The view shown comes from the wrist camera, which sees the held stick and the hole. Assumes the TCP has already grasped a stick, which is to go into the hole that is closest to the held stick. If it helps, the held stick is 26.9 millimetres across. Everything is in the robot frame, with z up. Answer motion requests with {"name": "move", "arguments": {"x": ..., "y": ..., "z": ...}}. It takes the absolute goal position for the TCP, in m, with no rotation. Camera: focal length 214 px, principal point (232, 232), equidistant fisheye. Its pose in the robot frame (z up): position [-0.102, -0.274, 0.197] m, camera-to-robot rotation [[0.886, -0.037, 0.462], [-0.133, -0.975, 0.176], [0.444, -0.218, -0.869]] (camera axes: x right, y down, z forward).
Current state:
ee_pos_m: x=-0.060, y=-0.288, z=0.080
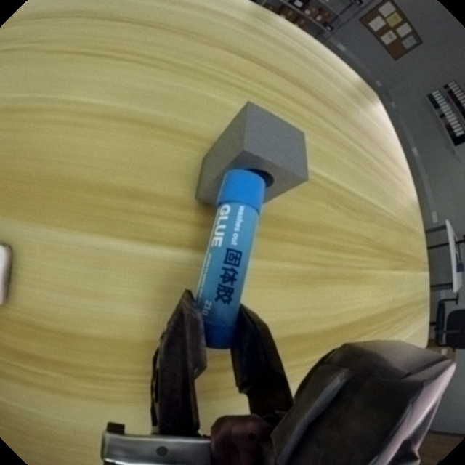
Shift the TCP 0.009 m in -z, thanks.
{"name": "move", "arguments": {"x": -0.060, "y": -0.288, "z": 0.071}}
